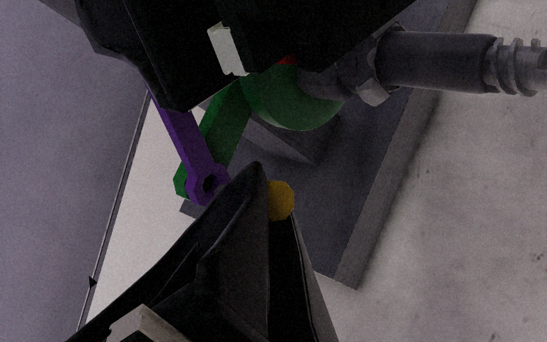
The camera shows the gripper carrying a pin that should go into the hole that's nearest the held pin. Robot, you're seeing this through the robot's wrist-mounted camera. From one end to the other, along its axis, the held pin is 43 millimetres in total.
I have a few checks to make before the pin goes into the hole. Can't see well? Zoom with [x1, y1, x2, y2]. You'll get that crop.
[160, 150, 260, 250]
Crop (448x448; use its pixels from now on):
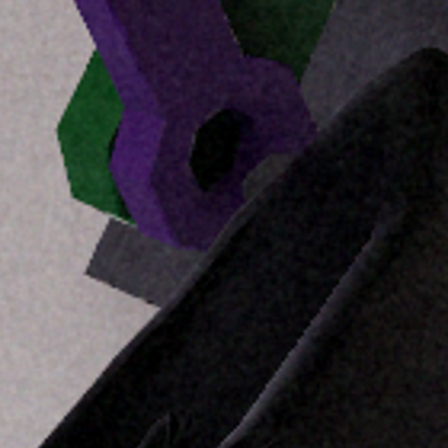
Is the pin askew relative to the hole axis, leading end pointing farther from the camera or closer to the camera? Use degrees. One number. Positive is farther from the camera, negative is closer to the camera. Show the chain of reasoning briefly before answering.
Leading end at (254, 187)
10 mm back along its center line: (311, 195)
If it were straight, that would be at (328, 212)
The difference has a component of 18.9 px closer to the camera
At about 8.65 px/mm, that's 18.9 / 8.65 = 2.2 mm
Its tail end leans asin(2.2 / 10) = 13° that way, so its leading end points farther from the camera
So: +13
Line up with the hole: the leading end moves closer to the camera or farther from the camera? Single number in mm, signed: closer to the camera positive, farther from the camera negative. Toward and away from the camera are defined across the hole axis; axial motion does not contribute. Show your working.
Leading end at (254, 187), hole at (235, 156)
Gap along the axis ≈ 4.0 mm
Pushed straight in, it lands at (226, 177)
Its miss has a component of 0.8 px closer to the camera
Scale that way ≈ 8.55 px/mm
Offset = 0.8 / 8.55 = 0.1 mm
So: -0.1
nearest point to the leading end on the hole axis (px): (263, 165)
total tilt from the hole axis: 14 deg
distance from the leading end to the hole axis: 2.0 mm
